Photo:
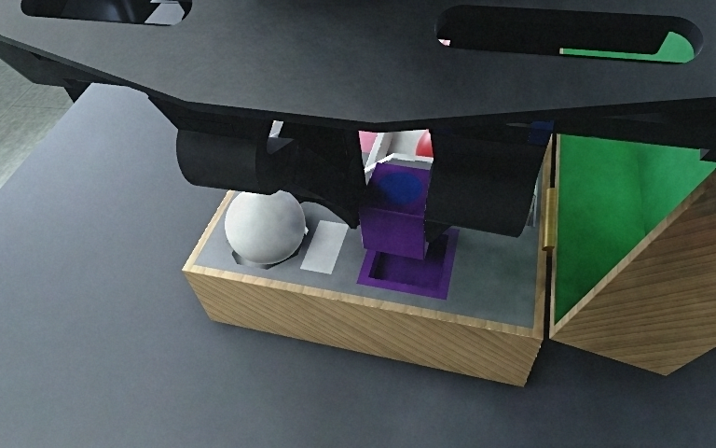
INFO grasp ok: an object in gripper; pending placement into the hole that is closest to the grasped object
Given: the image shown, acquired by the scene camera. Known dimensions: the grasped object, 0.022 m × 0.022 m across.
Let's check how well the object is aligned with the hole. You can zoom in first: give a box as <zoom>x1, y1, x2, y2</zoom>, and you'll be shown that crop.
<zoom>310, 130, 500, 320</zoom>
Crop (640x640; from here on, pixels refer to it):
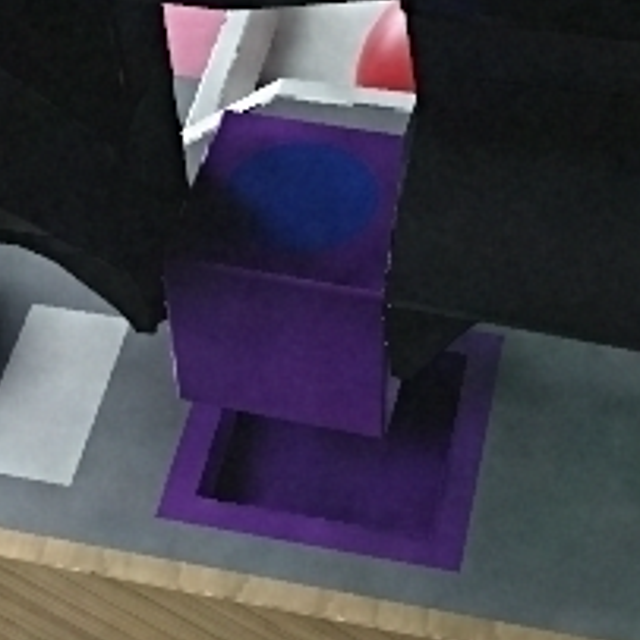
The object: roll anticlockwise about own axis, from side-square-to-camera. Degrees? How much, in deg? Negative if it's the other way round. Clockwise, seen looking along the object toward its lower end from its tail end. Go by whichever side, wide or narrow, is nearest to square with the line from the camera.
-16
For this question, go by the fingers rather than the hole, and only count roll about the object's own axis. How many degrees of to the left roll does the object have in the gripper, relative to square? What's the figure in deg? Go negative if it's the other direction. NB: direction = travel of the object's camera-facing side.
1
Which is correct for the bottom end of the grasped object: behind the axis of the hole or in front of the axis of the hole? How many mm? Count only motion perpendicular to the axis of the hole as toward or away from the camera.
3.7 mm behind
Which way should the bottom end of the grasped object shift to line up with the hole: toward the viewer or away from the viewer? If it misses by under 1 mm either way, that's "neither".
Toward
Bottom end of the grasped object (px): (305, 341)
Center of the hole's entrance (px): (334, 423)
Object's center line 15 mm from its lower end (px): (302, 245)
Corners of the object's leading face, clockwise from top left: (234, 251), (429, 284), (384, 442), (176, 401)
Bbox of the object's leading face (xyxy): [176, 251, 429, 442]
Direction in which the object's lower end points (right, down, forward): [0.08, 0.65, 0.75]
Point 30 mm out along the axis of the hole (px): (333, 235)
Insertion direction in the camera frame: [0.08, 0.65, 0.76]
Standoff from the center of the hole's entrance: 9.6 mm
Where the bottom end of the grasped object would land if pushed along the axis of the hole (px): (307, 397)
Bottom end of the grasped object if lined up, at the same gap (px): (334, 368)
